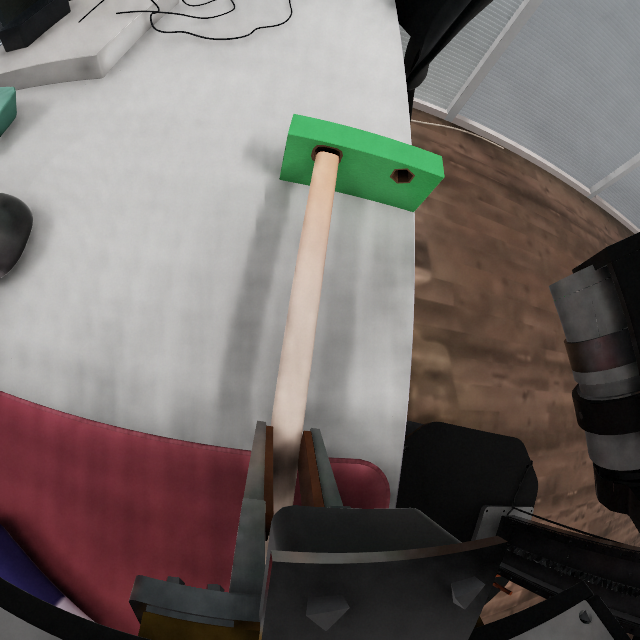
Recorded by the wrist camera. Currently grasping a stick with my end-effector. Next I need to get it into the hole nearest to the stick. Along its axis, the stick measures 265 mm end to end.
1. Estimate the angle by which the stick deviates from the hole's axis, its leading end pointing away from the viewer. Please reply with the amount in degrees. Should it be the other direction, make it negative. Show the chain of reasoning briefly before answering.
Leading end at (327, 159)
50 mm back along its center line: (315, 228)
If it were straight, that would be at (316, 230)
The difference has a component of 1.2 px toward the viewer
At about 1.02 px/mm, that's 1.2 / 1.02 = 1.2 mm
Its back end leans asin(1.2 / 50) = 1° that way, so its leading end points away from the viewer
So: 1
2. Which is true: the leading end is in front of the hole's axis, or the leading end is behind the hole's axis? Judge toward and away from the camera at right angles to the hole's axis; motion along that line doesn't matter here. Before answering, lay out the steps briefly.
Leading end at (327, 159), hole at (326, 155)
Gap along the axis ≈ 6.0 mm
Pushed straight in, it lands at (328, 152)
Its miss has a component of 3.2 px toward the viewer
Scale that way ≈ 1.14 px/mm
Offset = 3.2 / 1.14 = 2.8 mm
So: in front
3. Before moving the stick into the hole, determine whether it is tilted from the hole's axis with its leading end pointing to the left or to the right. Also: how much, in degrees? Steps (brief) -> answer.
Leading end at (327, 159)
50 mm back along its center line: (315, 228)
If it were straight, that would be at (316, 230)
The difference has a component of 1.3 px to the left
At about 1.99 px/mm, that's 1.3 / 1.99 = 0.7 mm
Its back end leans asin(0.7 / 50) = 1° that way, so its leading end points to the right
So: right, 1°
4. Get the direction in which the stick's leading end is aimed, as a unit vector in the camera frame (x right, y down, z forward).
[0.12, -0.95, 0.29]
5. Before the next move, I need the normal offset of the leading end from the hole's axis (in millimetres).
2.9 mm
